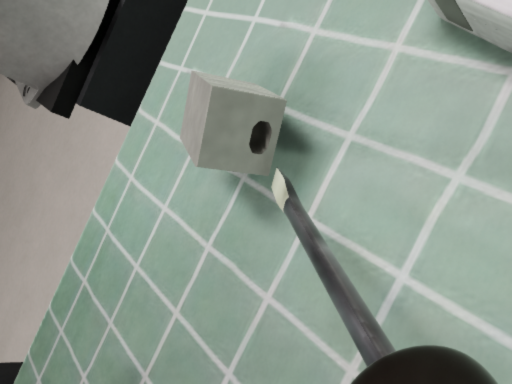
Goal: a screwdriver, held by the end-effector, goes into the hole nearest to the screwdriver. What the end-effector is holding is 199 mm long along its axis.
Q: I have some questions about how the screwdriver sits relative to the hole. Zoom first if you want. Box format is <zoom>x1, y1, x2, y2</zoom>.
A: <zoom>210, 90, 350, 230</zoom>
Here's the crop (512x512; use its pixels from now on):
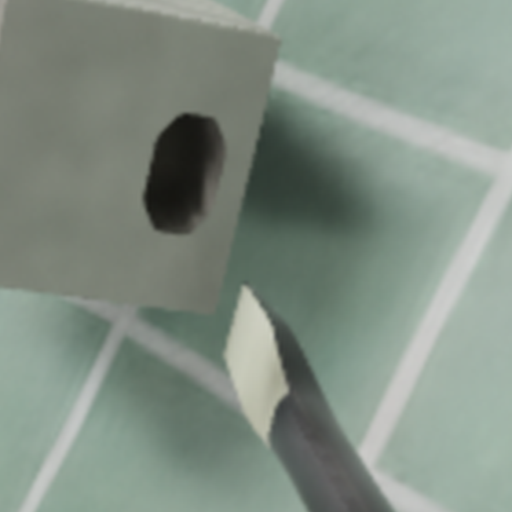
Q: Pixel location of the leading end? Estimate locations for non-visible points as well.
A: [237, 320]
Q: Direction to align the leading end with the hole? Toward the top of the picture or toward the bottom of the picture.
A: up
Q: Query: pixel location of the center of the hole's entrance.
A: [184, 175]
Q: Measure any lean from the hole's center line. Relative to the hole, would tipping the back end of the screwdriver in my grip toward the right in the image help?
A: Yes
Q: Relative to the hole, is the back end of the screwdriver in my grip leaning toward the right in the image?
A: No
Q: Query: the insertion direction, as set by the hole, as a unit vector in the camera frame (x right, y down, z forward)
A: [-0.29, -0.36, 0.89]
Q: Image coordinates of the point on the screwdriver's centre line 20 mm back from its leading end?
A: [283, 397]
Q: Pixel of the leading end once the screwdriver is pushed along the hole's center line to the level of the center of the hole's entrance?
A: [175, 257]
